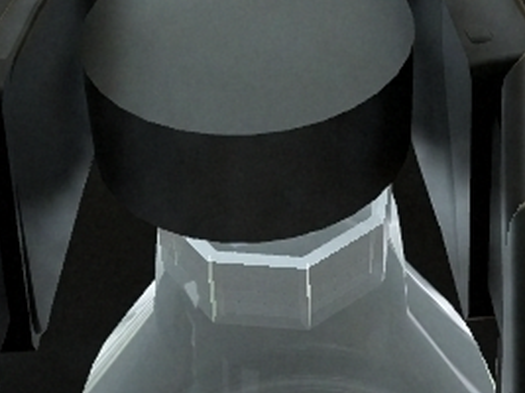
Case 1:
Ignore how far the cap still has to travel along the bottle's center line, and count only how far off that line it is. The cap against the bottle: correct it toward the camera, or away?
away

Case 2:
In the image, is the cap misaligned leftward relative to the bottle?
Yes
